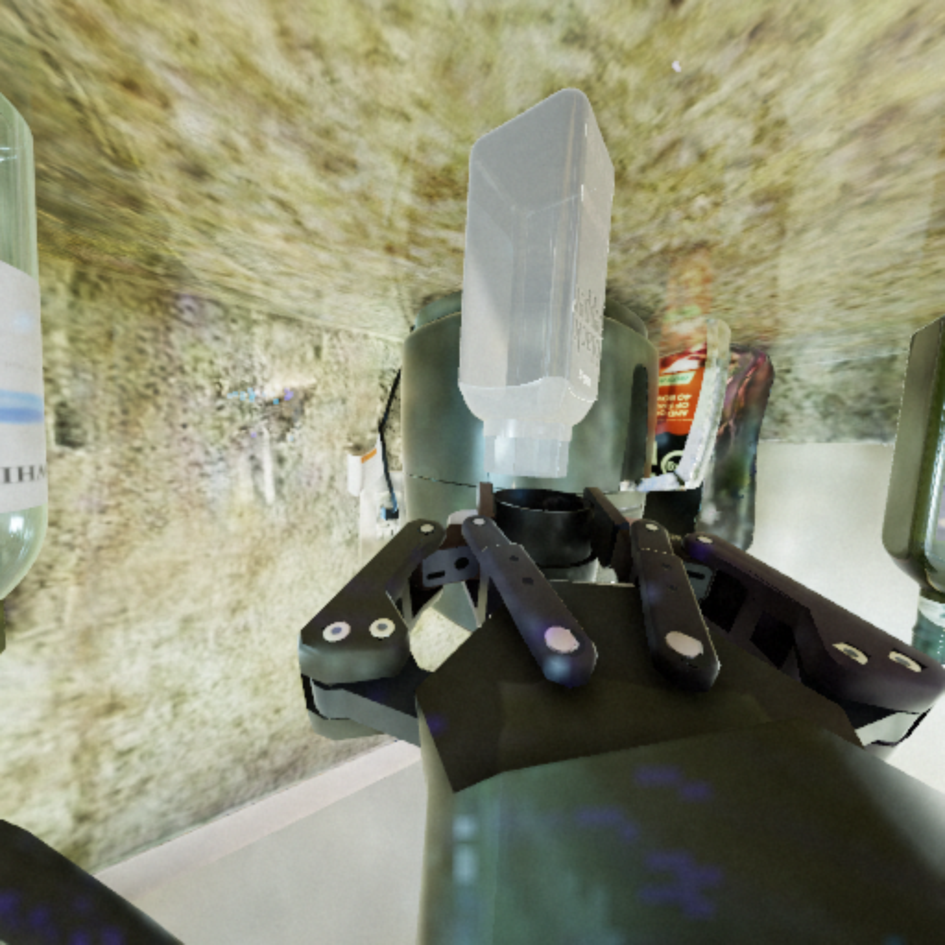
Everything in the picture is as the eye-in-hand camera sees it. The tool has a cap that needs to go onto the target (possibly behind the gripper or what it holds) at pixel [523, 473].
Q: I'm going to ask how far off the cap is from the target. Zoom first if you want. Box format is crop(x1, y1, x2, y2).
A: crop(460, 390, 680, 610)
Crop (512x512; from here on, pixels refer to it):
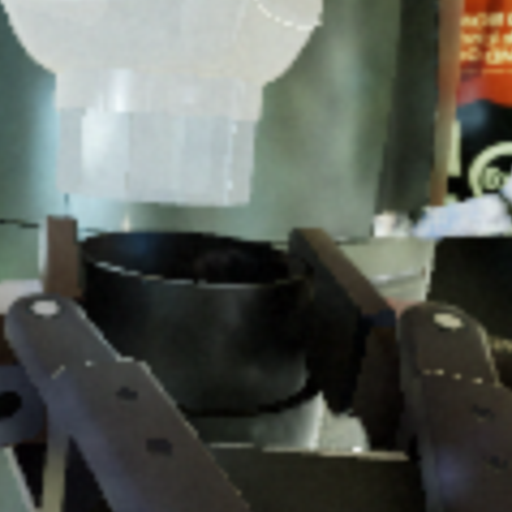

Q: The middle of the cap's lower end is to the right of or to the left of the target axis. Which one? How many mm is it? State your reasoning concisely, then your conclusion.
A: Leading end at [190, 252], target at [150, 195]
Gap along the axis ≈ 10.1 mm
Pushed straight on, it lands at [194, 202]
Its miss has a component of 44.6 px to the right
Scale that way ≈ 4.93 px/mm
Offset = 44.6 / 4.93 = 9.0 mm
Answer: 9.0 mm right

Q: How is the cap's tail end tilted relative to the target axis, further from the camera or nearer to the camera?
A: Further
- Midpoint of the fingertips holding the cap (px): [179, 258]
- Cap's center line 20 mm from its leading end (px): [183, 348]
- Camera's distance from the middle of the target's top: 17.1 cm
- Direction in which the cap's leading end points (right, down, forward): [0.04, -0.99, -0.15]
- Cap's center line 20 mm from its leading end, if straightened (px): [183, 351]
